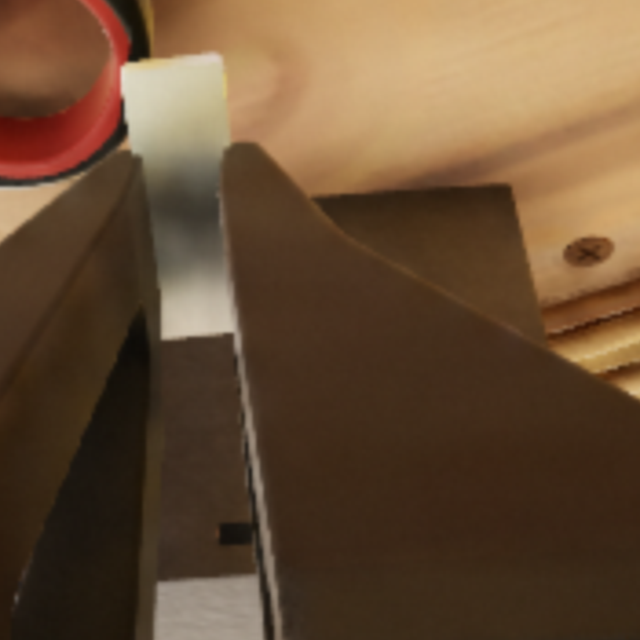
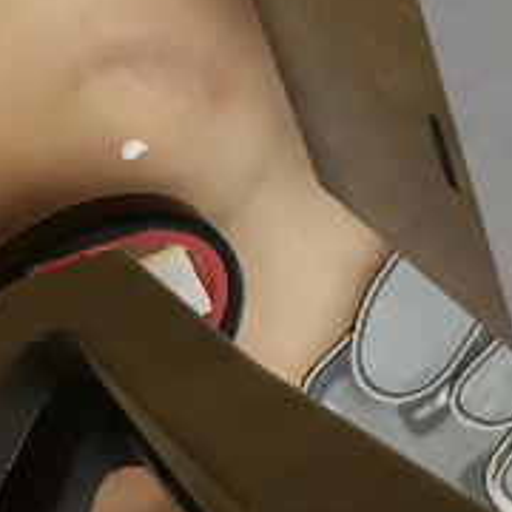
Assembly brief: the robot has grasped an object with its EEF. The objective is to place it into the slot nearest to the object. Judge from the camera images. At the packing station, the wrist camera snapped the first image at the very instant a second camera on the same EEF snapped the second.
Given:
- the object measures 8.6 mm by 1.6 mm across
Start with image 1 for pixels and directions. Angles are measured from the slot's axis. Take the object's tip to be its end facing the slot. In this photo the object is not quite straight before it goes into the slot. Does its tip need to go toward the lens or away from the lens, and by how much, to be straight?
Away from the lens, 14°
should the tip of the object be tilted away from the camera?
yes
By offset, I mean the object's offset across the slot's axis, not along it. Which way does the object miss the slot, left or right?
left
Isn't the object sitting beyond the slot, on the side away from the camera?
Yes
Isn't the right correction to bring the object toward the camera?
Yes
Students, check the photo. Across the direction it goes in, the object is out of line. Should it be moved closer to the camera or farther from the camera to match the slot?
Closer
